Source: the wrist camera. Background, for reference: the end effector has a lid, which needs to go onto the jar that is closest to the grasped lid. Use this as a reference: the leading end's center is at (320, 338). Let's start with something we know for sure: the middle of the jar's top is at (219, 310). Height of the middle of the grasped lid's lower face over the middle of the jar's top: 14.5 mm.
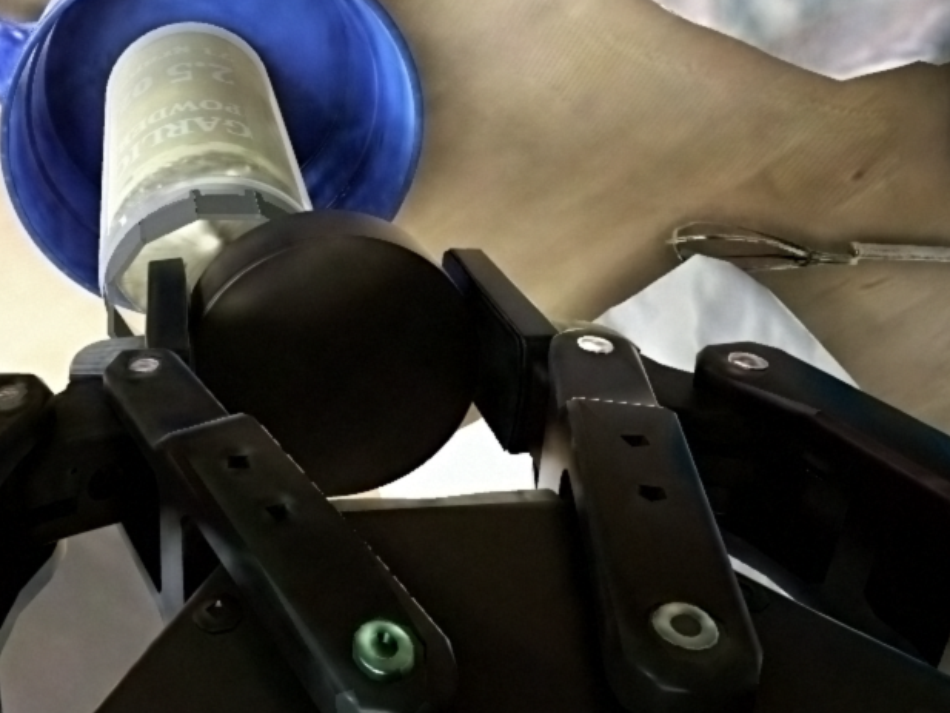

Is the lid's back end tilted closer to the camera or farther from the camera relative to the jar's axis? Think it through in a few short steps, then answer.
Leading end at (320, 338)
10 mm back along its center line: (331, 365)
If it were straight, that would be at (331, 374)
The difference has a component of 8.1 px closer to the camera
At about 4.28 px/mm, that's 8.1 / 4.28 = 1.9 mm
Its back end leans asin(1.9 / 10) = 11° that way, so its leading end points farther from the camera
=> closer
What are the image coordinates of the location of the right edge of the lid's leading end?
(457, 303)
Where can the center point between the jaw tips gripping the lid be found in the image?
(307, 295)
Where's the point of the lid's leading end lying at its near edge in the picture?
(290, 210)
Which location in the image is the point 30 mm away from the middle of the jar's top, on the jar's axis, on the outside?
(238, 415)
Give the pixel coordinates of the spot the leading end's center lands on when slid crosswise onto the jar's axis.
(227, 357)
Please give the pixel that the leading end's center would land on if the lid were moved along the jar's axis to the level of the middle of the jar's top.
(305, 292)
